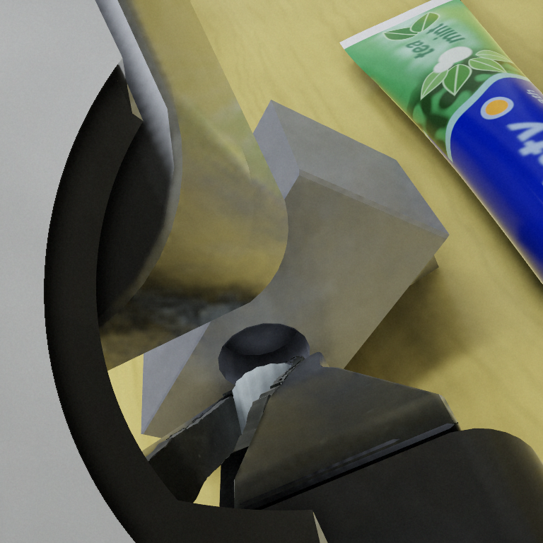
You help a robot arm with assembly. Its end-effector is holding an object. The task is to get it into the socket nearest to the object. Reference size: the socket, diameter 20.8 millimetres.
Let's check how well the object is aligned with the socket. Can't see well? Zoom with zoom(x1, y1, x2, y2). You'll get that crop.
zoom(190, 280, 370, 460)
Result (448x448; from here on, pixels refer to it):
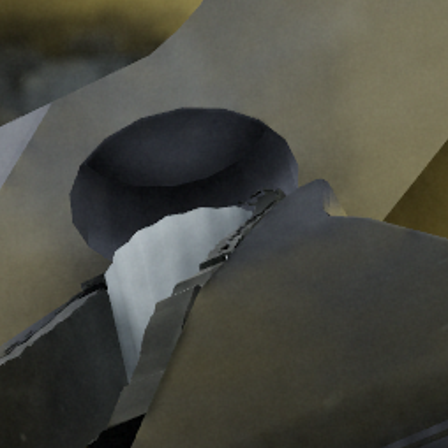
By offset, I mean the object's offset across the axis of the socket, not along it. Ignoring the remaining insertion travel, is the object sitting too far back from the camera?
Yes.
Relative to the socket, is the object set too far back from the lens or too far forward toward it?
Too far back from the lens, 4.6 mm.
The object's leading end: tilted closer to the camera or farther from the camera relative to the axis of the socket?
Closer
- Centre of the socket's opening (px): [185, 194]
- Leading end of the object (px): [201, 265]
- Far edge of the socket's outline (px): [200, 271]
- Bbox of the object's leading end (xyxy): [104, 202, 296, 323]
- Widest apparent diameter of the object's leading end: 194 px
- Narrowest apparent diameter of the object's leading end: 116 px
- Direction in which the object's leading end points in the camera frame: [-0.17, -0.66, 0.73]
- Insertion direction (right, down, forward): [-0.15, -0.59, 0.79]
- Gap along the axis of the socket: 4.5 mm
